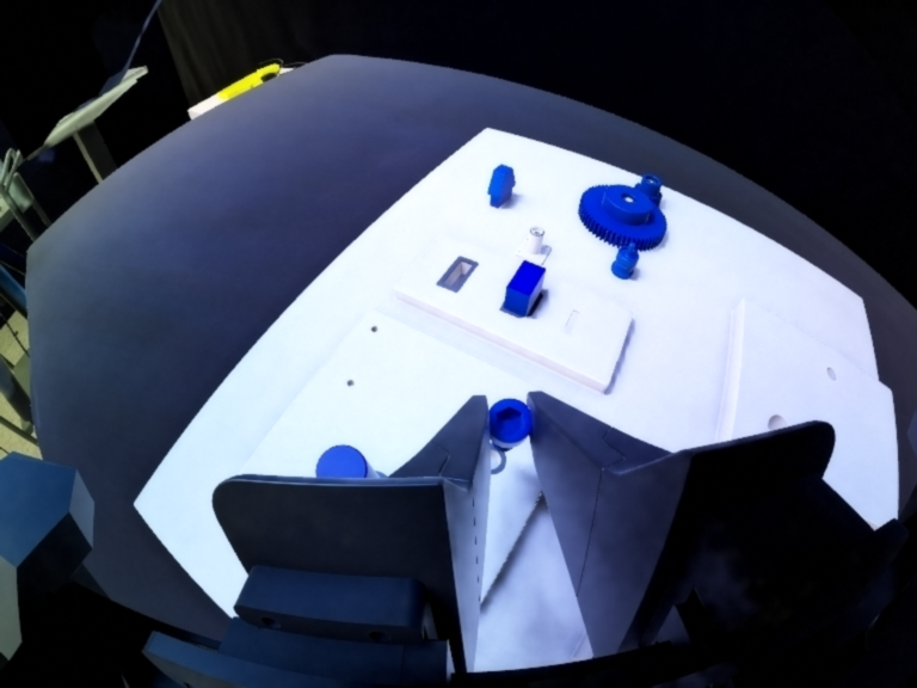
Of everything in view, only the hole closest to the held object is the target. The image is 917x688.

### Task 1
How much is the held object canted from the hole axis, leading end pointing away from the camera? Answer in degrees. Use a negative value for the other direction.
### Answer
+9
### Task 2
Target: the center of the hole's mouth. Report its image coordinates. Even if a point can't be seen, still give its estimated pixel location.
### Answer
(489, 459)
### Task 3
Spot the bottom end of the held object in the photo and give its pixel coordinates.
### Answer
(503, 440)
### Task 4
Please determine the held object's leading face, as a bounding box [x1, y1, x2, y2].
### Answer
[491, 428, 515, 452]
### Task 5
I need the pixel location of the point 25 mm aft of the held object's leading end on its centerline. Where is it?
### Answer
(509, 422)
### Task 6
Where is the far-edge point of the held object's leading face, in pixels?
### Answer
(506, 428)
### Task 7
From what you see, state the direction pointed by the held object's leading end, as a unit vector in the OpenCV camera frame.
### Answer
[0.05, 0.42, 0.90]
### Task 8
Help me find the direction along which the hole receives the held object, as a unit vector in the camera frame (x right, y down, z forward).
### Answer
[0.01, 0.55, 0.83]
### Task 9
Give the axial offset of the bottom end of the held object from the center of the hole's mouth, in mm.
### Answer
25 mm
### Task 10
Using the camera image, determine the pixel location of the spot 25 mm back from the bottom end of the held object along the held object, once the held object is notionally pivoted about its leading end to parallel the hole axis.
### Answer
(512, 410)
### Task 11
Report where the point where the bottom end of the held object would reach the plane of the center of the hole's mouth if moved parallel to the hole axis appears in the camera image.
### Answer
(497, 461)
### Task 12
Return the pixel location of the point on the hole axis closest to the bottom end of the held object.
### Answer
(494, 437)
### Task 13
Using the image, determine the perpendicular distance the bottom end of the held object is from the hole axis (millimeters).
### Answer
3 mm
